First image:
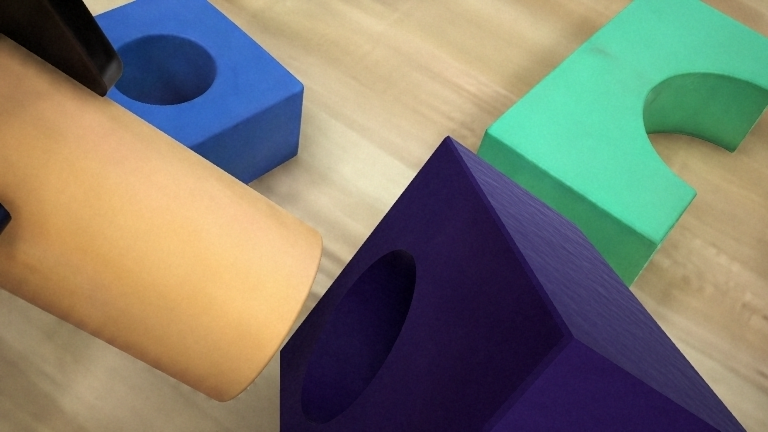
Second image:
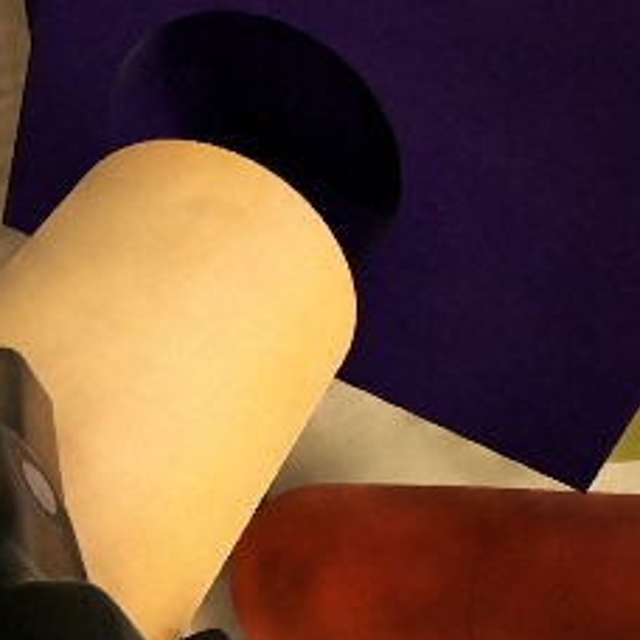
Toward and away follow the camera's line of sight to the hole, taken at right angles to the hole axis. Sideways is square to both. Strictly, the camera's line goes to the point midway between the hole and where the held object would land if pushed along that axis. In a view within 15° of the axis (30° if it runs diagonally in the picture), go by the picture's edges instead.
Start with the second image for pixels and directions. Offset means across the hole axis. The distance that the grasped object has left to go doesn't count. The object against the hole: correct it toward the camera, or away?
toward the camera

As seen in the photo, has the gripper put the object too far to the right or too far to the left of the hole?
It has put it too far to the right.

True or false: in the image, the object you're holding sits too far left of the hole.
False

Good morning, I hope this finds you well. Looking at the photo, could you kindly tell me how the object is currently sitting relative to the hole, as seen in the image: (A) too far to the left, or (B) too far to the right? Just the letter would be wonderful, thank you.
B
